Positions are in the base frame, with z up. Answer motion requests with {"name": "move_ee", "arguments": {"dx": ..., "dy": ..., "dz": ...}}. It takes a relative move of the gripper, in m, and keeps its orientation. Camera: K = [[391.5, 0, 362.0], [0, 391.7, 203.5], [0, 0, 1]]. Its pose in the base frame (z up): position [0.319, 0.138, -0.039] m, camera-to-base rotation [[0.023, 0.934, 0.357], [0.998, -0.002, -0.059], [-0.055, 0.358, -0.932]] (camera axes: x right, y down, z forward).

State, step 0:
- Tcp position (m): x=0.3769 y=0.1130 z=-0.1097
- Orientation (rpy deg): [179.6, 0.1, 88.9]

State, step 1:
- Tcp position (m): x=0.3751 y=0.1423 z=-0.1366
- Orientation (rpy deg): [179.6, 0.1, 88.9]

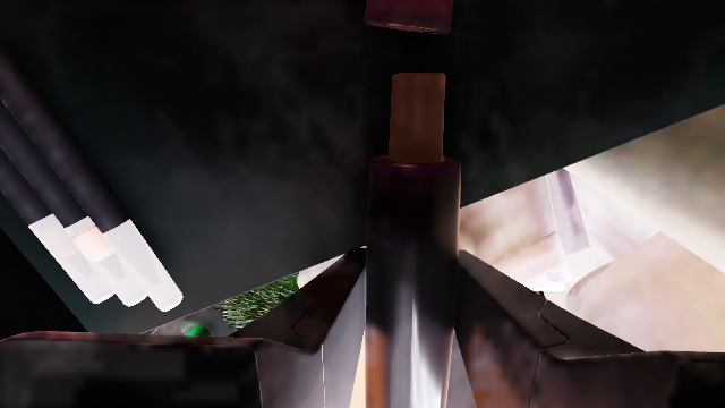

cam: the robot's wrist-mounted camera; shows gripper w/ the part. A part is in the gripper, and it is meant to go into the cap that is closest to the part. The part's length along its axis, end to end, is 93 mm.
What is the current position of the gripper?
x=0.3751 y=0.1423 z=-0.1366
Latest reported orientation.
[179.6, 0.1, 88.9]
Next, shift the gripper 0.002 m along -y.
{"name": "move_ee", "arguments": {"dx": 0.0000, "dy": -0.0020, "dz": 0.0000}}
